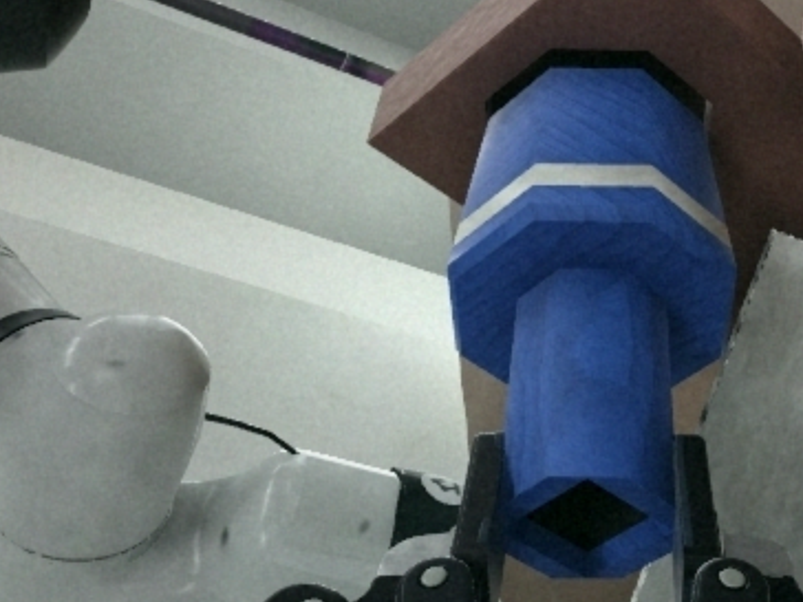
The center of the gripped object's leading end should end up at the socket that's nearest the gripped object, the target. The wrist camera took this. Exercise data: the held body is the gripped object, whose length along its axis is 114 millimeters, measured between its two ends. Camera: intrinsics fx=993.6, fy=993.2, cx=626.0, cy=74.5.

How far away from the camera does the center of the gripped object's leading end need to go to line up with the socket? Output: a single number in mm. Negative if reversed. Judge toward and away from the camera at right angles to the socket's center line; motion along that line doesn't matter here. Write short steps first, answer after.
Leading end at [595, 153], socket at [598, 137]
Gap along the axis ≈ 3.4 mm
Pushed straight in, it lands at [595, 145]
Its miss has a component of 8.4 px away from the camera
Scale that way ≈ 2.58 px/mm
Offset = 8.4 / 2.58 = 3.3 mm
Answer: -3.3
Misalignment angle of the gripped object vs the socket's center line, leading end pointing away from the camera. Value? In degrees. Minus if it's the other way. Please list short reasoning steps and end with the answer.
If it were straight, the gripped object would be seen about 43° from end-on
It's seen about 39° from end-on
Its tail end leans 43 - 39 = 4° toward the camera, so its leading end points away from the camera
Answer: 4
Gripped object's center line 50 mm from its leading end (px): [592, 282]
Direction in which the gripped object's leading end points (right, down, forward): [-0.01, -0.56, 0.83]
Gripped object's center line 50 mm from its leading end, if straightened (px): [592, 294]
